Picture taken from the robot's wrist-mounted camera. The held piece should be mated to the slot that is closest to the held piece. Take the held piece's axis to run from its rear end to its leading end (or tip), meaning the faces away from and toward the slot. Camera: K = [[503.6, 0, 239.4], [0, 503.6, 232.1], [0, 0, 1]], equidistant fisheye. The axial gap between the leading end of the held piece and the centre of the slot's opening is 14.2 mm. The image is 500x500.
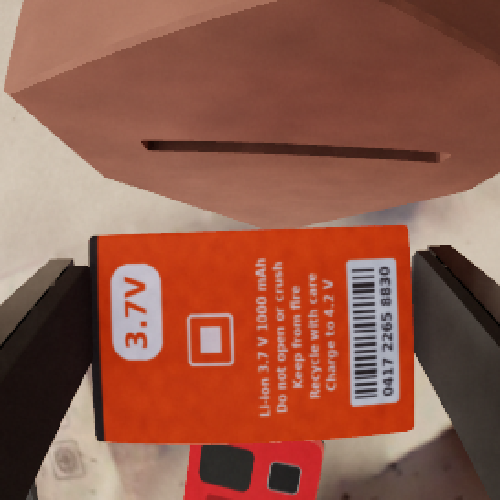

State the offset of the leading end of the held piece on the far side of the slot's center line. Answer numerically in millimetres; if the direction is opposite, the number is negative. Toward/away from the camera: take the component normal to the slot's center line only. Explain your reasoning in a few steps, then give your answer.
Leading end at (248, 231), slot at (298, 149)
Gap along the axis ≈ 14.2 mm
Pushed straight in, it lands at (252, 146)
Its miss has a component of 2.2 px toward the camera
Scale that way ≈ 1.8 px/mm
Offset = 2.2 / 1.8 = 1.2 mm
Answer: -1.2

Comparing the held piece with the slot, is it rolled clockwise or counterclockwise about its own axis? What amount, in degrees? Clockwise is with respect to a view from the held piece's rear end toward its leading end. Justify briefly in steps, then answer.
Across its leading end, its midline runs from (91, 236) to (405, 226)
Matched to the slot, that would run from (92, 236) to (406, 225)
So it's rolled about 1° clockwise
Answer: clockwise, 1°

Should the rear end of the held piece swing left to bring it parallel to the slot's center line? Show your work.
Leading end at (248, 231)
30 mm back along its center line: (254, 416)
If it were straight, that would be at (241, 417)
The difference has a component of 13.4 px right
At about 6.25 px/mm, that's 13.4 / 6.25 = 2.1 mm
Its rear end leans asin(2.1 / 30) = 4° that way, so its leading end points left
Answer: yes

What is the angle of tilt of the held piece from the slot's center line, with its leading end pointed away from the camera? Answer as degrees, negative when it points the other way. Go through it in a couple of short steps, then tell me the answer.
Leading end at (248, 231)
30 mm back along its center line: (254, 416)
If it were straight, that would be at (241, 417)
The difference has a component of 0.7 px away from the camera
At about 1.41 px/mm, that's 0.7 / 1.41 = 0.5 mm
Its rear end leans asin(0.5 / 30) = 1° that way, so its leading end points toward the camera
Answer: -1

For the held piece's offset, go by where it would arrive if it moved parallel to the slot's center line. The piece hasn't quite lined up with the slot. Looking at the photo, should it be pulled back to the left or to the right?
It should be pulled back to the right.
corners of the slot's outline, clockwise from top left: (139, 140), (453, 153), (440, 163), (147, 150)
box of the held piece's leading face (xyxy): [86, 223, 410, 238]
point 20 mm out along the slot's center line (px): (295, 269)
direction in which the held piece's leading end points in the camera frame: [-0.03, -0.99, 0.12]
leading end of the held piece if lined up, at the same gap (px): (296, 233)
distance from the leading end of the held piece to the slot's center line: 7.9 mm
